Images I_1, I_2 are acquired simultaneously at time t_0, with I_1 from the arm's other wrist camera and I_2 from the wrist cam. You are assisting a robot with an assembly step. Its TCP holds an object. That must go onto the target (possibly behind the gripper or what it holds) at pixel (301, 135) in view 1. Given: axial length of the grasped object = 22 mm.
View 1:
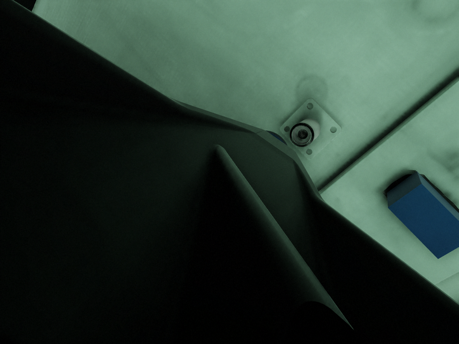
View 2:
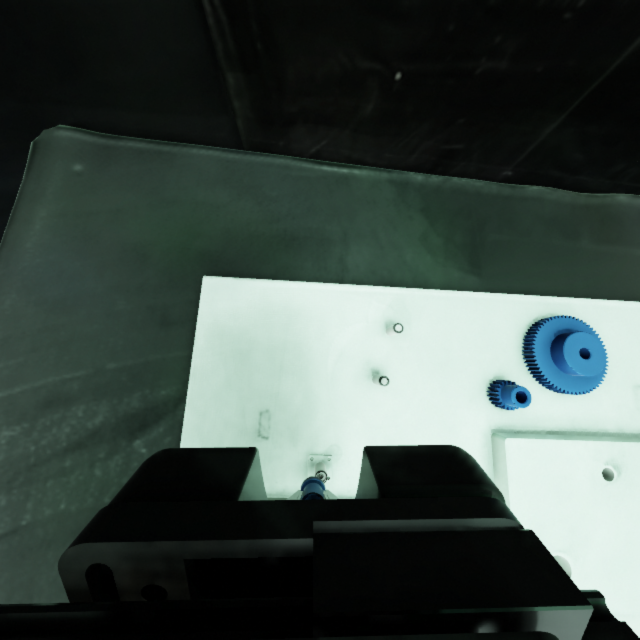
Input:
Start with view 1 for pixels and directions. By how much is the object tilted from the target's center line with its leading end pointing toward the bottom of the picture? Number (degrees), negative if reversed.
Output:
-5

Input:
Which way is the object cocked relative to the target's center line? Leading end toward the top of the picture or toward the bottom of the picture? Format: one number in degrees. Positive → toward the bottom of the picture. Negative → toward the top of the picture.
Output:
-5

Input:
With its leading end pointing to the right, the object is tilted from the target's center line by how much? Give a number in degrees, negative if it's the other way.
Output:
-3

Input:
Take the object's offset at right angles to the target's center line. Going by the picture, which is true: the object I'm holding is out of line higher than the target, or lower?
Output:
lower
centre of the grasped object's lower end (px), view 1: (265,153)
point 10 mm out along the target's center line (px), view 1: (295,140)
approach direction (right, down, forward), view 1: [0.39, -0.25, 0.88]
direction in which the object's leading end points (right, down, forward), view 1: [0.34, -0.33, 0.88]
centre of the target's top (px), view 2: (321,477)
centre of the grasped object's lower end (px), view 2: (313,488)
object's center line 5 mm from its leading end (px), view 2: (313,494)
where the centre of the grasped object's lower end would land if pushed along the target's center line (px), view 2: (312,472)
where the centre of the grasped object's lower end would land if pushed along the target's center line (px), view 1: (284,141)
